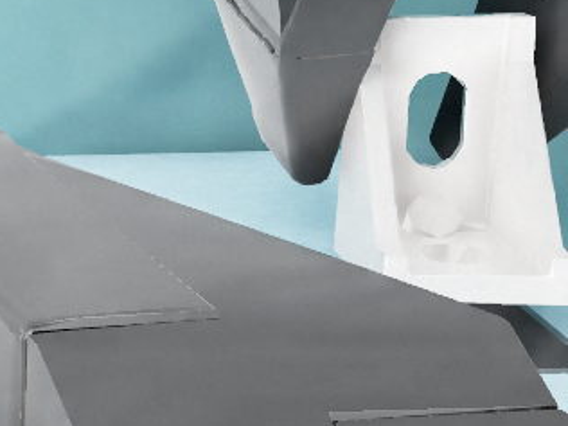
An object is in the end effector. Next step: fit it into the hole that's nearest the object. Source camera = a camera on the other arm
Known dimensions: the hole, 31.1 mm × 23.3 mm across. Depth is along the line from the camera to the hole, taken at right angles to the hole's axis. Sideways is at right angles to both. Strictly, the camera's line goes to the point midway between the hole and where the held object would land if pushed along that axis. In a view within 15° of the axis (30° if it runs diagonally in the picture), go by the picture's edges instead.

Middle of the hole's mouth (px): (430, 317)
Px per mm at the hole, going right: 9.5
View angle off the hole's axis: 70 degrees
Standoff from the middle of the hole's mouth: 5.9 mm

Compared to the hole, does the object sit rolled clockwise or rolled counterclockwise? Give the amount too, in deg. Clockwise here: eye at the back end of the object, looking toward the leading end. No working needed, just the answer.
Clockwise, 11 degrees

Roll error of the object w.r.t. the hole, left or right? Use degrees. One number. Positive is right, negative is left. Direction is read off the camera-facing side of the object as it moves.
-11

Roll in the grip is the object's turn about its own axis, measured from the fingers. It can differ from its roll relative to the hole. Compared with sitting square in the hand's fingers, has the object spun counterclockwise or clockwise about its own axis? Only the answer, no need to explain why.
Clockwise

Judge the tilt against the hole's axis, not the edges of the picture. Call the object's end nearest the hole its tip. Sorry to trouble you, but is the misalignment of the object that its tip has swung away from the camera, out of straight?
No

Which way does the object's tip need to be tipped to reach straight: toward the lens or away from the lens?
Away from the lens, by 7°.

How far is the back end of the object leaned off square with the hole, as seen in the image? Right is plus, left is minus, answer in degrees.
-4°

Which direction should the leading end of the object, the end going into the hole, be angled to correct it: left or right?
left

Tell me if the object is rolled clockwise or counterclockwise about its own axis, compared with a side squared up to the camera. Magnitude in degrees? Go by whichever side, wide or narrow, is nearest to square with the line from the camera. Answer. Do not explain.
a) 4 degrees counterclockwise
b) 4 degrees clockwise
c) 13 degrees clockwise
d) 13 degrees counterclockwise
d

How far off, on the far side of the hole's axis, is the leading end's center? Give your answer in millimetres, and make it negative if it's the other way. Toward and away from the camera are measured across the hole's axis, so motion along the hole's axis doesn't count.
-2.4
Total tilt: 8 degrees
